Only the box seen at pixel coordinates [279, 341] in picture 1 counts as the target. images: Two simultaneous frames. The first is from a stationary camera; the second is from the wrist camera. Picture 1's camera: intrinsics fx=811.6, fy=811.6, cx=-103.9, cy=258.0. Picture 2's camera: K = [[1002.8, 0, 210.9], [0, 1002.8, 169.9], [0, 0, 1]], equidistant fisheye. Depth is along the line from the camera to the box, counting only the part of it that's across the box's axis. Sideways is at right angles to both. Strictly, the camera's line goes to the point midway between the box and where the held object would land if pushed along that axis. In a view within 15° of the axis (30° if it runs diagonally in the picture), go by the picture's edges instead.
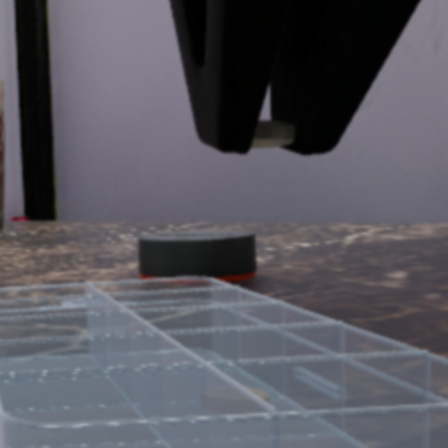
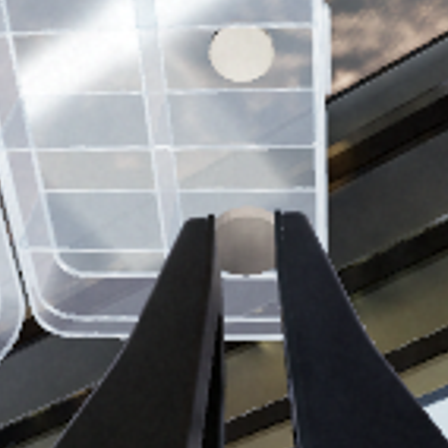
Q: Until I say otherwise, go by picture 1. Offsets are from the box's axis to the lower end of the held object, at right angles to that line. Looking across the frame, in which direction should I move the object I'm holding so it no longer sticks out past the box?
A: To the right.
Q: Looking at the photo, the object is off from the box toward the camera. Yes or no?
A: No
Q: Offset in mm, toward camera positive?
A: -18.3 mm
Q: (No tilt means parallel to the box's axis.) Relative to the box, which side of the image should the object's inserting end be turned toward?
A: Right
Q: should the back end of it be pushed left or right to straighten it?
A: left
